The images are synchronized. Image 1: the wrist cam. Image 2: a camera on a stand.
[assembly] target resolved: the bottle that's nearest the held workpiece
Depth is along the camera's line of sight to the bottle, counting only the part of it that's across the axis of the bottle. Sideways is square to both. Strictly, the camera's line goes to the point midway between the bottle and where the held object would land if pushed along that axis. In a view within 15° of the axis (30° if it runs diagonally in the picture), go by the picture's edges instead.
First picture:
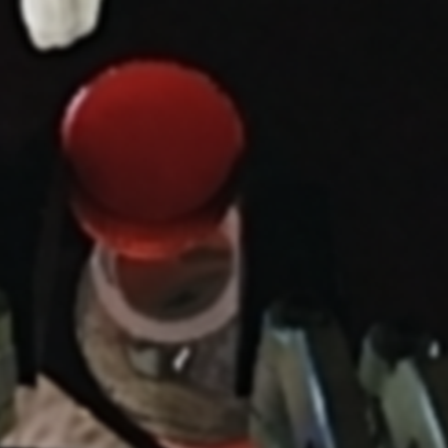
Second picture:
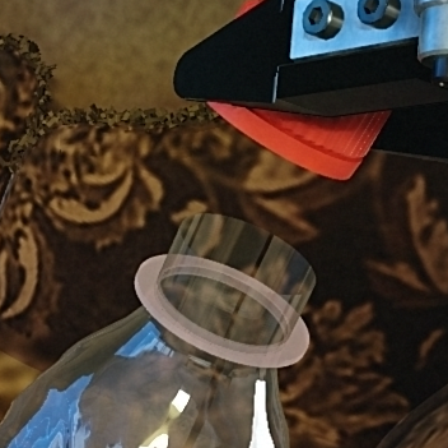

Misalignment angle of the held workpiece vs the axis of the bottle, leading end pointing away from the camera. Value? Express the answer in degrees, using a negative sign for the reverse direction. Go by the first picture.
5
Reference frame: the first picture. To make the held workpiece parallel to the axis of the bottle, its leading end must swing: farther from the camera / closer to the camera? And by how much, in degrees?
closer, 5 degrees
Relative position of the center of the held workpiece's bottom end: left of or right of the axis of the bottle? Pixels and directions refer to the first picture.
right
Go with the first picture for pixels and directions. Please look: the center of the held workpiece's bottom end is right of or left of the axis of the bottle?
right
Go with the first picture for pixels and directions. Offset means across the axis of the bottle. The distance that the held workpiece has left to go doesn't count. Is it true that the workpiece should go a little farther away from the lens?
No
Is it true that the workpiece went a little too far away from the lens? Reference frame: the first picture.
Yes
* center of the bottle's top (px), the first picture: [172, 260]
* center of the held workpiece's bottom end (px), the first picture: [151, 174]
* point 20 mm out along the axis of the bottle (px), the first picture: [155, 232]
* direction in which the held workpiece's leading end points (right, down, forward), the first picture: [0.02, 0.45, 0.89]
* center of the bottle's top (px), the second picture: [224, 304]
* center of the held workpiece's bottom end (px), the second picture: [273, 129]
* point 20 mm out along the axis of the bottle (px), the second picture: [268, 207]
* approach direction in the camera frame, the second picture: [-0.35, 0.83, 0.44]
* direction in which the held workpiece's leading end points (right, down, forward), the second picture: [-0.49, 0.81, 0.32]
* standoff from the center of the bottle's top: 3.1 cm
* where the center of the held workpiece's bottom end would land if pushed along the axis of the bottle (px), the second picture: [205, 280]
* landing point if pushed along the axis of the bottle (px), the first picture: [176, 226]
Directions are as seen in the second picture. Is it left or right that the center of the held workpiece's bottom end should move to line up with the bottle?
right
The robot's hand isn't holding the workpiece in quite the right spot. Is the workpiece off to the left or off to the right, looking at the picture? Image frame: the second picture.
It's off to the left.
